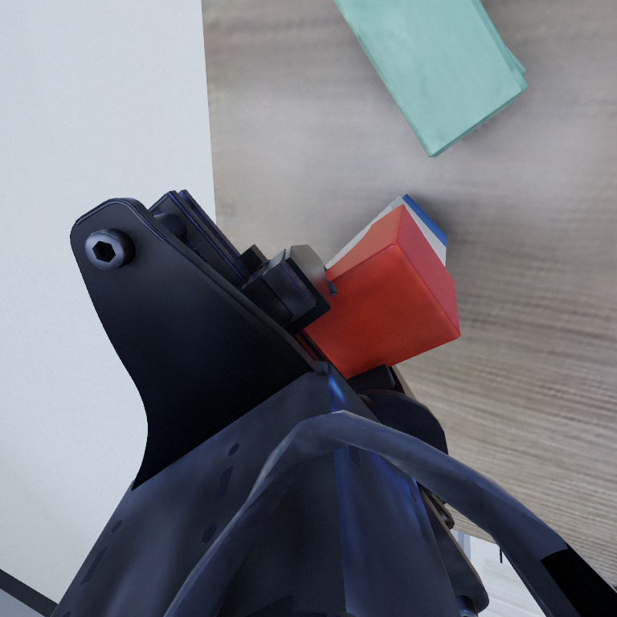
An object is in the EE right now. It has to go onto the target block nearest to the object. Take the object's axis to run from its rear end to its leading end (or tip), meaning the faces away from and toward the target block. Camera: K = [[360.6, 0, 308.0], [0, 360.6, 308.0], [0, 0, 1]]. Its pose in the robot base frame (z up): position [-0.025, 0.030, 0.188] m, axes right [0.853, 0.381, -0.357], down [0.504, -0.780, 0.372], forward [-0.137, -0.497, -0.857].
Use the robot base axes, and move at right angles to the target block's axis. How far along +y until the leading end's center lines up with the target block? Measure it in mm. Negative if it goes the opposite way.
-6.5
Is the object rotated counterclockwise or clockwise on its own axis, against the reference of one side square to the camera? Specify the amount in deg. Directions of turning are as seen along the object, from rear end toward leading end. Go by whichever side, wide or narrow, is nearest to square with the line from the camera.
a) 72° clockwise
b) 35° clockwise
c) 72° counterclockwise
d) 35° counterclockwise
b
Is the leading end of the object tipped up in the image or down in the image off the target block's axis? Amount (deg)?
up, 9°
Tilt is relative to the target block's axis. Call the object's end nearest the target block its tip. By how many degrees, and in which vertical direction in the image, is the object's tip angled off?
9° up
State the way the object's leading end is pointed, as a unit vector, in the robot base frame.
[-0.14, 0.11, -0.98]
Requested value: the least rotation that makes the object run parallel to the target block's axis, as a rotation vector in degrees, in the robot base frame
[-6, -8, 0]
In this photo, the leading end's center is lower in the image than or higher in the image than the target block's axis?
higher
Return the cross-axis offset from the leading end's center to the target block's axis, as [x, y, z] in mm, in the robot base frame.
[0.3, -6.5, 0.0]
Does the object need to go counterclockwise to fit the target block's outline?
Yes
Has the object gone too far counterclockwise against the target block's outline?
No
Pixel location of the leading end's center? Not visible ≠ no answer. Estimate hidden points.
(348, 290)
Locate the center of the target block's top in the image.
(354, 289)
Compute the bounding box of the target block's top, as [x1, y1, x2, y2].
[280, 203, 447, 356]
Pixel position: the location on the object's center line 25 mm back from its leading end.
(332, 333)
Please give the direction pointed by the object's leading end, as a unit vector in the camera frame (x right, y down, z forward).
[0.27, -0.52, 0.81]
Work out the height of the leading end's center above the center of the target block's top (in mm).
18.4 mm
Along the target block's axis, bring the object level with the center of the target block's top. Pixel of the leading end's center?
(361, 275)
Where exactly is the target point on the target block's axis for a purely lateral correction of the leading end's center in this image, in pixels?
(341, 306)
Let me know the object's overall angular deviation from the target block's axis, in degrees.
10°
